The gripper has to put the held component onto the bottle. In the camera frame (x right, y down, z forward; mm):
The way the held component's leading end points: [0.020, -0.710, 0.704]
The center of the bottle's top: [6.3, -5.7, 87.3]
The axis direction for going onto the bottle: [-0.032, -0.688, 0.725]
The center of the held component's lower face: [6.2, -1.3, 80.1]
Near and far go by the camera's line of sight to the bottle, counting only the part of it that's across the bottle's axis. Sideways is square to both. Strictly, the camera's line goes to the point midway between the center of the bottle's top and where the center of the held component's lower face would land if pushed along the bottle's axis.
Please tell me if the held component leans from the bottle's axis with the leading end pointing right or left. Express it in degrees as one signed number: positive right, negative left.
3

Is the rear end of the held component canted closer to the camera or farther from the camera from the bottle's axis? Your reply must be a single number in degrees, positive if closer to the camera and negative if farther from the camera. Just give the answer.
-1

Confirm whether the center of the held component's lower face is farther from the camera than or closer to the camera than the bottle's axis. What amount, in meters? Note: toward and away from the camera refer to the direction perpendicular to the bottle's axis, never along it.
0.0018 m closer
